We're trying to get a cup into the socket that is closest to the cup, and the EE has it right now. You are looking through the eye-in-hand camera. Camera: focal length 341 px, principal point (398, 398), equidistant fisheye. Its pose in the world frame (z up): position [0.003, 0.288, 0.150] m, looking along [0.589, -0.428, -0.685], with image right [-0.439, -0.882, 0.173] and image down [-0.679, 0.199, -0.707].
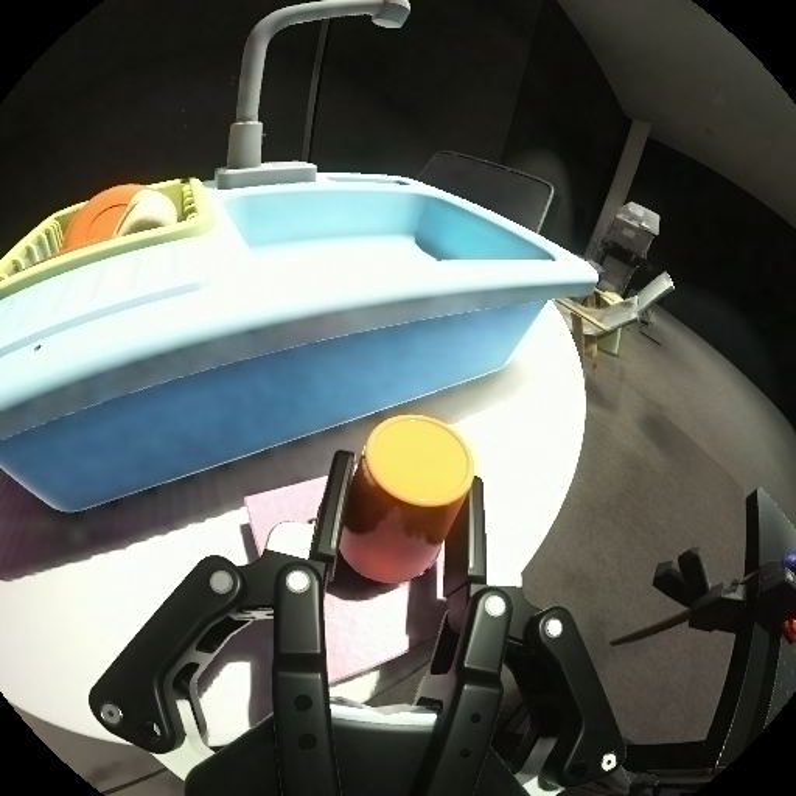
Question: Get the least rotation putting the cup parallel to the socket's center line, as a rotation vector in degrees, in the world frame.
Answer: [-1, 0, 0]

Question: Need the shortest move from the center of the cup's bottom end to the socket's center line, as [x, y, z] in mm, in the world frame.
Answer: [1.9, -1.5, 0.0]

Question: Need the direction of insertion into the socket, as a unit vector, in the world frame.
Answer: [0.00, 0.00, -1.00]

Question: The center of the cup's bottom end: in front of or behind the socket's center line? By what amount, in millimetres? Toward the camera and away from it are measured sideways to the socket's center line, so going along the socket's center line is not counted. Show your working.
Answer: Lower end at (388, 534), socket at (389, 530)
Gap along the axis ≈ 1.3 mm
Pushed straight in, it lands at (387, 535)
Its miss has a component of 5.4 px toward the viewer
Scale that way ≈ 2.25 px/mm
Offset = 5.4 / 2.25 = 2.4 mm
Answer: 2.4 mm in front
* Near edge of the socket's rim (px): (369, 579)
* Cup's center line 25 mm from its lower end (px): (401, 504)
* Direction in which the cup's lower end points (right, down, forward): [-0.19, 0.72, 0.67]
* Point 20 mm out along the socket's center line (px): (397, 508)
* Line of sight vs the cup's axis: 25 degrees
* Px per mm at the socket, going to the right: 2.5
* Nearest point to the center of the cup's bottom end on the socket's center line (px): (389, 529)
